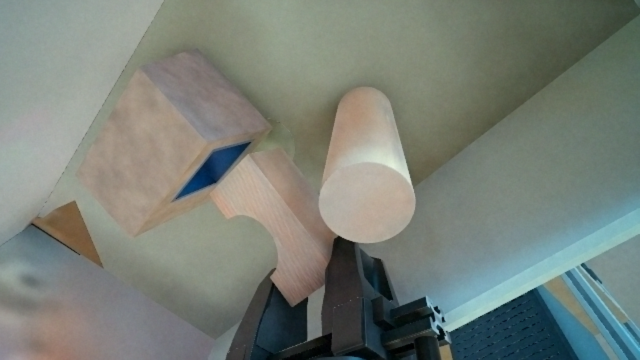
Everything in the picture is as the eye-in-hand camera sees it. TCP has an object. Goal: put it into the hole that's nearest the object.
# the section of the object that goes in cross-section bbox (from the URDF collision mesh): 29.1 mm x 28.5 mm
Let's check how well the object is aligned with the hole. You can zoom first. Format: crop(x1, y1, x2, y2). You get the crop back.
crop(60, 0, 340, 280)
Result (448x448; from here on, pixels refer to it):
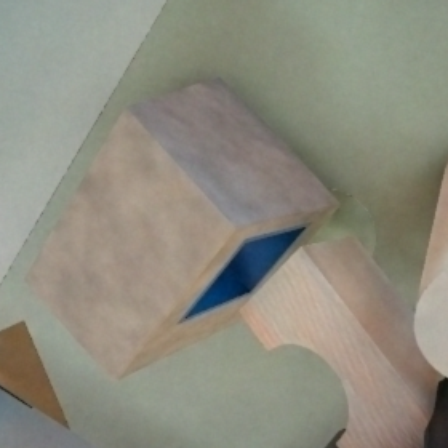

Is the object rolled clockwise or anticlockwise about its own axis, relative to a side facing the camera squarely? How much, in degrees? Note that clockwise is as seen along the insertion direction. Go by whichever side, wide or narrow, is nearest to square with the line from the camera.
Anticlockwise, 33°

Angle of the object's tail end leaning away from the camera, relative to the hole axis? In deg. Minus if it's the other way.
-2

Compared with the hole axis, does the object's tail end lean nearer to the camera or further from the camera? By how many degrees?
Nearer, 2°

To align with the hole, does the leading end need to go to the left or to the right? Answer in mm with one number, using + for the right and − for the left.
-10.5

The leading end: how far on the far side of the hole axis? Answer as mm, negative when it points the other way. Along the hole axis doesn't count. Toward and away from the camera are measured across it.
-2.5

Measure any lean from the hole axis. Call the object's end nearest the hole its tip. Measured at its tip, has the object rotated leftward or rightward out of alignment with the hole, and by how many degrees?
Rightward, 5°

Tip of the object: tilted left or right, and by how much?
Right by 5°

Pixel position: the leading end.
(298, 271)

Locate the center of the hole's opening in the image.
(248, 270)

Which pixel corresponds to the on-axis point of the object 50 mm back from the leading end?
(404, 410)

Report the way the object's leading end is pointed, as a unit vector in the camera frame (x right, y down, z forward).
[-0.62, -0.78, 0.10]

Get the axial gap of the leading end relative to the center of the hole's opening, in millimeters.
10.3 mm

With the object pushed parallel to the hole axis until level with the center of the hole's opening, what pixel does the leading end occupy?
(274, 245)
